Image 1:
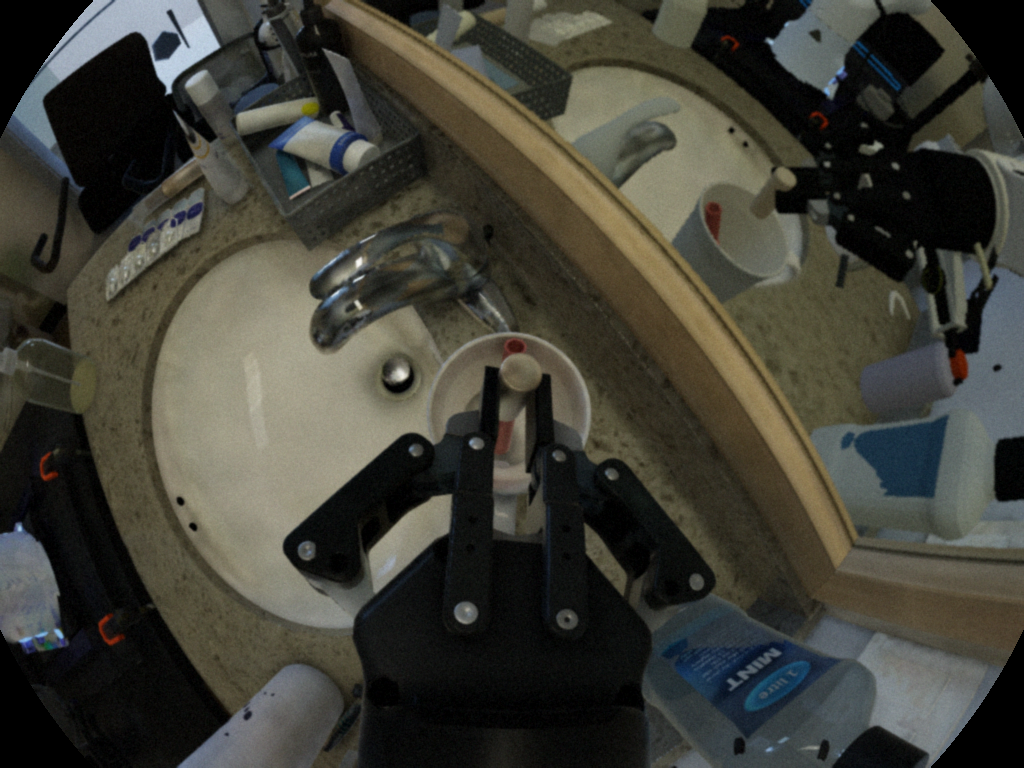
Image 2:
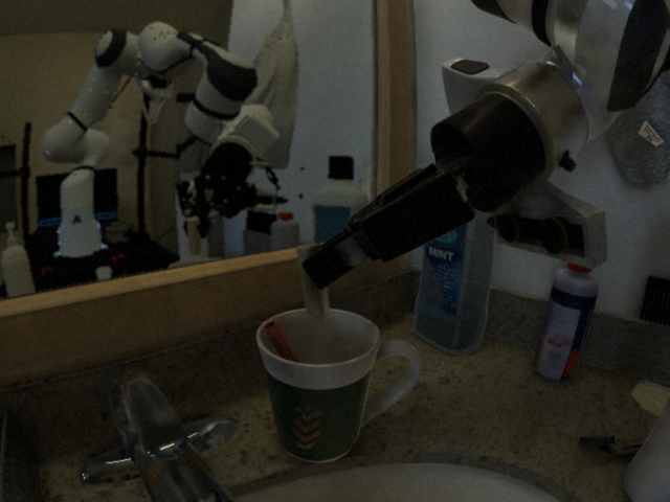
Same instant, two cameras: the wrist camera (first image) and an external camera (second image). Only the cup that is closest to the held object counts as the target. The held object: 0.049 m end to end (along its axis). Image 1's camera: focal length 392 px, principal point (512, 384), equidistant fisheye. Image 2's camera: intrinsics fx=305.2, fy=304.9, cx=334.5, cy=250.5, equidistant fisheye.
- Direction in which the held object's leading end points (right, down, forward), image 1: [-0.15, 0.33, 0.93]
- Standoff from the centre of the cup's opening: 17.5 mm
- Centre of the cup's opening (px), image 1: (510, 411)
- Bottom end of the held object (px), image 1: (504, 406)
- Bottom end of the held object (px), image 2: (318, 312)
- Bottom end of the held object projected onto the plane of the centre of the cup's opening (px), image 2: (318, 334)
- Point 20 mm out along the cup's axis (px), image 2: (318, 307)
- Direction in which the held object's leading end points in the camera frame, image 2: [0.13, 0.98, 0.15]
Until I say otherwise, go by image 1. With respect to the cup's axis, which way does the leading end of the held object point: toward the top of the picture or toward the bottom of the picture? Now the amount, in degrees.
Down, 8°
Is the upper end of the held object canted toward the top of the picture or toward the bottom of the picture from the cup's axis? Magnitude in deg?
Up, 8°
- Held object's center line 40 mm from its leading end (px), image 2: (309, 257)
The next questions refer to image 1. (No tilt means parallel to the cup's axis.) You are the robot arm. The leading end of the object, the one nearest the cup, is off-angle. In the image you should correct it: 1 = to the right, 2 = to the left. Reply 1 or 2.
1
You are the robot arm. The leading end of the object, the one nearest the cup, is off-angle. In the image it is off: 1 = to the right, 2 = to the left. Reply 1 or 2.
2
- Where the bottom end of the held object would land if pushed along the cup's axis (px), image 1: (503, 410)
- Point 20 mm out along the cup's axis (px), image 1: (513, 406)
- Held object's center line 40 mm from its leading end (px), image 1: (517, 378)
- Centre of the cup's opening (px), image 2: (318, 332)
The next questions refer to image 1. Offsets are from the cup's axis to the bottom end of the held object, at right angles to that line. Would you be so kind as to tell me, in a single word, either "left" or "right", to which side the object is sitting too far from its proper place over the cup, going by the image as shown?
left
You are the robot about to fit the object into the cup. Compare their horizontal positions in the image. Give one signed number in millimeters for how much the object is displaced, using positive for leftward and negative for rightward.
+3.9 mm
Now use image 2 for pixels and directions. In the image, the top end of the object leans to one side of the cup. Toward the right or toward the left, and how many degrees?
Toward the left, 9°
